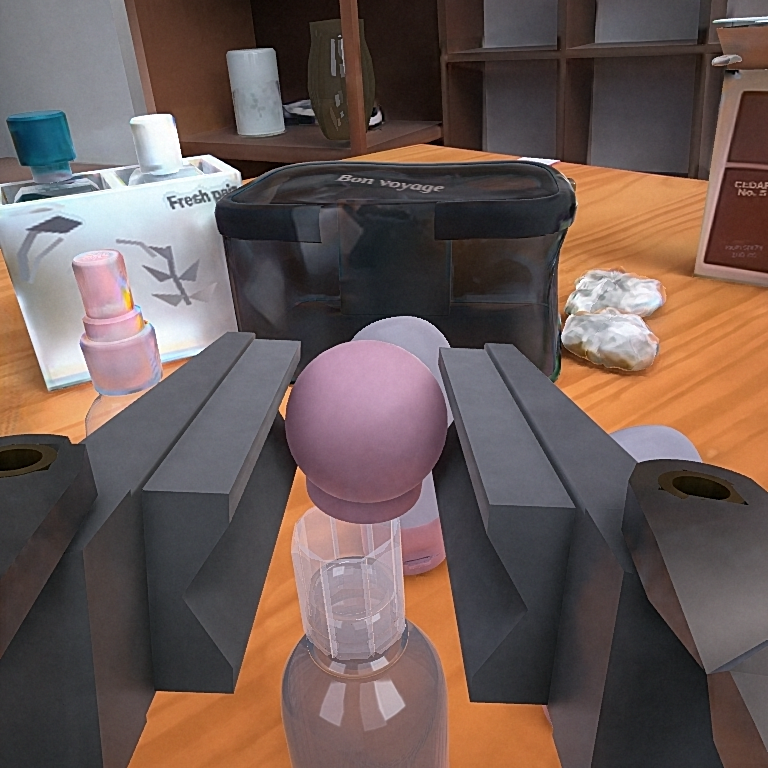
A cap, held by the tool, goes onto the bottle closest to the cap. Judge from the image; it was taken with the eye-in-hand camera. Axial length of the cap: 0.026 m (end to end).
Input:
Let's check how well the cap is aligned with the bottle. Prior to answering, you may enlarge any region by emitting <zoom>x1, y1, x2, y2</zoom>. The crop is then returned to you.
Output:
<zoom>210, 300, 540, 630</zoom>
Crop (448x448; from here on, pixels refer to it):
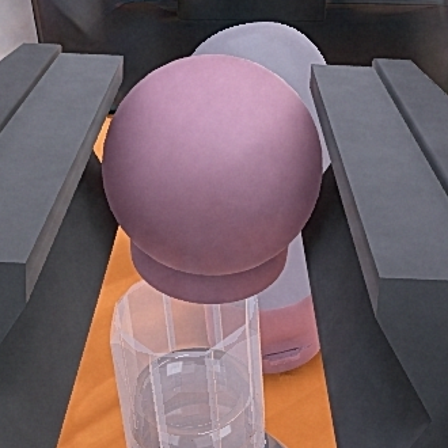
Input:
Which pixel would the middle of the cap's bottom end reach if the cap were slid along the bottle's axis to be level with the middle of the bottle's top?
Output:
(211, 281)
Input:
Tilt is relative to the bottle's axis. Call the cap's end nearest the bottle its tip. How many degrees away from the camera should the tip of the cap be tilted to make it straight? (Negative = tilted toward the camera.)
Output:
-5.4°
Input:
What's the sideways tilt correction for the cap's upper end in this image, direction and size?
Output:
Left, 5.6°
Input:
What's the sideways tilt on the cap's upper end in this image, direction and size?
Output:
Right, 5.6°
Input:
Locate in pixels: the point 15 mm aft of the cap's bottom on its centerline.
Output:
(213, 150)
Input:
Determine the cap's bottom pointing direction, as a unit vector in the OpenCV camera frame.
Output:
[-0.05, 0.84, 0.54]
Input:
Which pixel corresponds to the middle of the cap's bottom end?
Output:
(209, 249)
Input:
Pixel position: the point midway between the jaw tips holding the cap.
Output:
(213, 146)
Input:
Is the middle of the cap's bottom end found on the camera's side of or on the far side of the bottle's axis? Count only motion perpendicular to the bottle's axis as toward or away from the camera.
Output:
Far side
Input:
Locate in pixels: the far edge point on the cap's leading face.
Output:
(203, 200)
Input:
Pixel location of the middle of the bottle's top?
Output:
(184, 309)
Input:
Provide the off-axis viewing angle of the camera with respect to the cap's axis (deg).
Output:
48.7
